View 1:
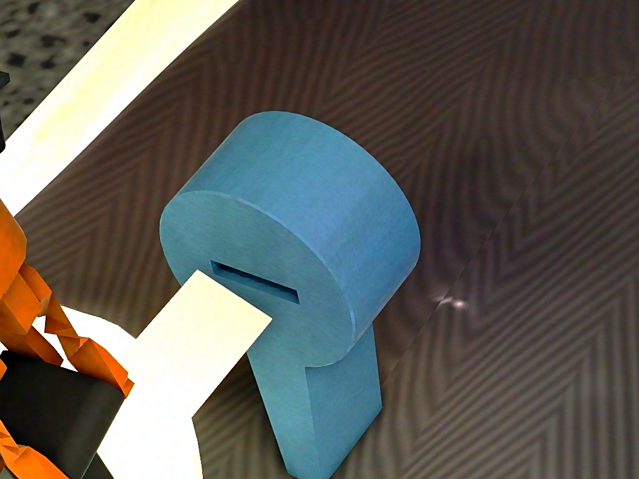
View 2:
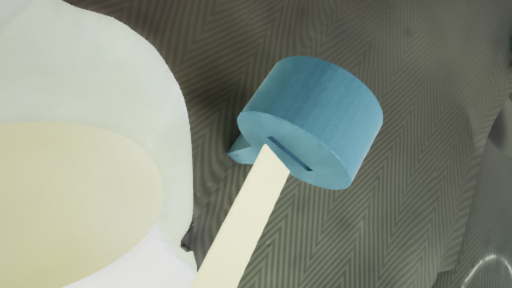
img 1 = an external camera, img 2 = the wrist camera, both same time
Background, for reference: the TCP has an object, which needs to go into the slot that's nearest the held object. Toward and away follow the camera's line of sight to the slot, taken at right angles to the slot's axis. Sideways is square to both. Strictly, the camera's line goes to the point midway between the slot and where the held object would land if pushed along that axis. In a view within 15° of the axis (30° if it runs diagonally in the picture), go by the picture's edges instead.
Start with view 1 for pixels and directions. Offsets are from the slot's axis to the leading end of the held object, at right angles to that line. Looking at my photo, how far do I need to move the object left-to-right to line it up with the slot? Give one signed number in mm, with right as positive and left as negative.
+2.0 mm

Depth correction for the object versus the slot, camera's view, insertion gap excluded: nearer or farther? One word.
nearer

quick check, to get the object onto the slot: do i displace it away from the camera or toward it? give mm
toward the camera, 3.7 mm

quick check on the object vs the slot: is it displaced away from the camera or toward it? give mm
away from the camera, 3.7 mm

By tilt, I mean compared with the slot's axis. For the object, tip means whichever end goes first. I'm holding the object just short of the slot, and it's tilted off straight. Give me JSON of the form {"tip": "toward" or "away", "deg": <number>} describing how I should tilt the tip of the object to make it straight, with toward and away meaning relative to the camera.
{"tip": "toward", "deg": 7}

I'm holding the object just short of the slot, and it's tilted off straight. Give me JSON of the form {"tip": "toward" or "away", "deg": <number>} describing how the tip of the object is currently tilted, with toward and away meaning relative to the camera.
{"tip": "away", "deg": 7}

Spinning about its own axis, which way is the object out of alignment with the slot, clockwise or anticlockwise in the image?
It's out clockwise.
